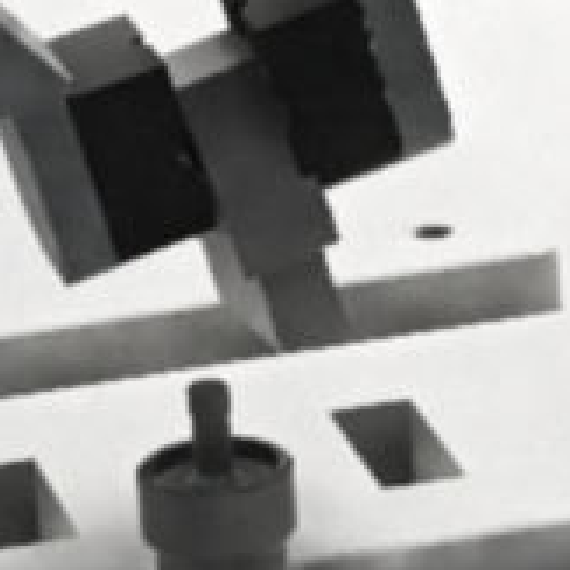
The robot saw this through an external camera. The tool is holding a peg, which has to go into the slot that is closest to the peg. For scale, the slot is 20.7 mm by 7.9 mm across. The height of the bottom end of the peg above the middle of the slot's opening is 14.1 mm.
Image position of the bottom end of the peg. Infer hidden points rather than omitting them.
(283, 313)

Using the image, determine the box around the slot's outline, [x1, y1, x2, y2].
[327, 397, 466, 488]

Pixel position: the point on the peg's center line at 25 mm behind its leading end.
(204, 65)

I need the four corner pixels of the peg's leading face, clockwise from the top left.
(219, 299), (283, 273), (348, 327), (283, 354)

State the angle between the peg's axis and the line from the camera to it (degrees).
68 degrees

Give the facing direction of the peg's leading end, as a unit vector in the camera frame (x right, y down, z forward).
[0.29, 0.88, 0.37]

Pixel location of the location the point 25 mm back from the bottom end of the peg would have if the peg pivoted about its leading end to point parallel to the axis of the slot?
(262, 53)

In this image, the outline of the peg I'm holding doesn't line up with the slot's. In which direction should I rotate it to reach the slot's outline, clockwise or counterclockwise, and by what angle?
Clockwise, 6°.

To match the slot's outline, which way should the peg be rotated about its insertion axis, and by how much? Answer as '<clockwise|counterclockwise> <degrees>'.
clockwise 6

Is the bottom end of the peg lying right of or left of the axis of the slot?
left

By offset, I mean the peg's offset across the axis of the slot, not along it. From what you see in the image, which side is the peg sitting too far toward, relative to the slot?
The left

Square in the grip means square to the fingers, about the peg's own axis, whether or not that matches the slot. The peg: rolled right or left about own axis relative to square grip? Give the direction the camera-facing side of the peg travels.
right

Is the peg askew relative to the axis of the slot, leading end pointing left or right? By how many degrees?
right, 12 degrees

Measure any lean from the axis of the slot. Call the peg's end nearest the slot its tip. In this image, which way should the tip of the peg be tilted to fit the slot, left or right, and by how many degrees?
Left, 12 degrees

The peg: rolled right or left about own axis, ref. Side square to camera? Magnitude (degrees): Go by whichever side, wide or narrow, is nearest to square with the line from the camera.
right, 13 degrees
